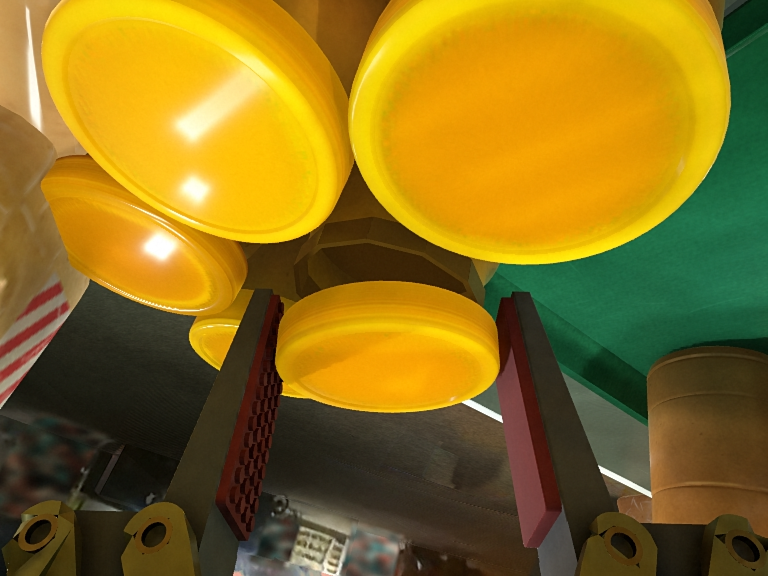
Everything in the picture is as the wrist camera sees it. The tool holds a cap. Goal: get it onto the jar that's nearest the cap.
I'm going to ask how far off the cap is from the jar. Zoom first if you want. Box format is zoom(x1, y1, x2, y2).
zoom(200, 170, 560, 530)
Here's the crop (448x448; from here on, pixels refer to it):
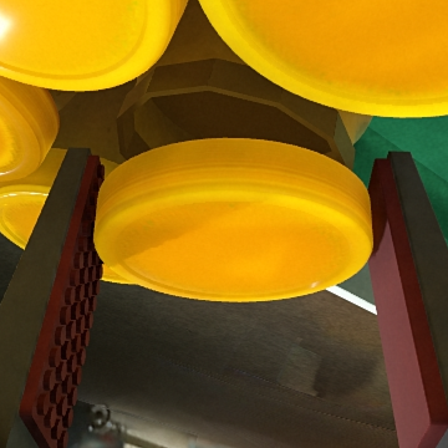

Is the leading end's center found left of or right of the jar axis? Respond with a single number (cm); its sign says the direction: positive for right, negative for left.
0.36

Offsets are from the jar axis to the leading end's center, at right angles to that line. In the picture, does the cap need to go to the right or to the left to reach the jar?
It needs to go to the left.

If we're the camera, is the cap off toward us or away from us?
away from us

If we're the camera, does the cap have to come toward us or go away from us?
toward us

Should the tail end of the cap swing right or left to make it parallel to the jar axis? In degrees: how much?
left, 12°

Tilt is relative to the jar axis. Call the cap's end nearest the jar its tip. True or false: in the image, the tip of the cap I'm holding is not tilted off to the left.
False
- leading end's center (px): (233, 213)
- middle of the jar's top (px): (229, 165)
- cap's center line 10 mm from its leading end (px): (232, 255)
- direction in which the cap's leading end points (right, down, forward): [0.02, -0.83, 0.55]
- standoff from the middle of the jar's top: 0.82 cm
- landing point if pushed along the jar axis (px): (241, 182)
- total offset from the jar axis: 0.68 cm
